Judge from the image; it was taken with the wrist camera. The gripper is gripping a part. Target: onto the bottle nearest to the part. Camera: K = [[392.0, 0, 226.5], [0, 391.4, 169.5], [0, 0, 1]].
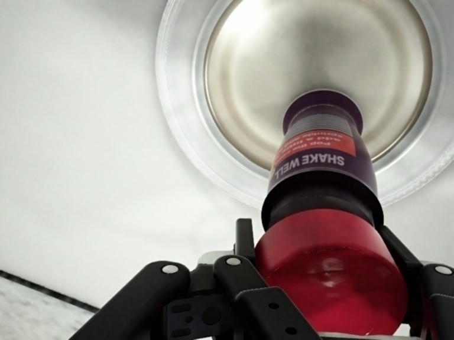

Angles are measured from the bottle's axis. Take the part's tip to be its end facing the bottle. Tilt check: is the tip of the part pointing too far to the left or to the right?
left
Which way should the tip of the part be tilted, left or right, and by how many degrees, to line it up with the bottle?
Right, 11 degrees
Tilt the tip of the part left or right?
Right
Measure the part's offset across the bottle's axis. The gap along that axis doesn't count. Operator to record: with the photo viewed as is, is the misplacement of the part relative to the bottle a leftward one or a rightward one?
Leftward
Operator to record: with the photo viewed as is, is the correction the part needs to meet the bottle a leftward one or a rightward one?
Rightward
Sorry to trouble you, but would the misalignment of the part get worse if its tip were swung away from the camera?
Yes
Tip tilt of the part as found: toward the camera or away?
As found, the tip is tilted 6° away from the camera.
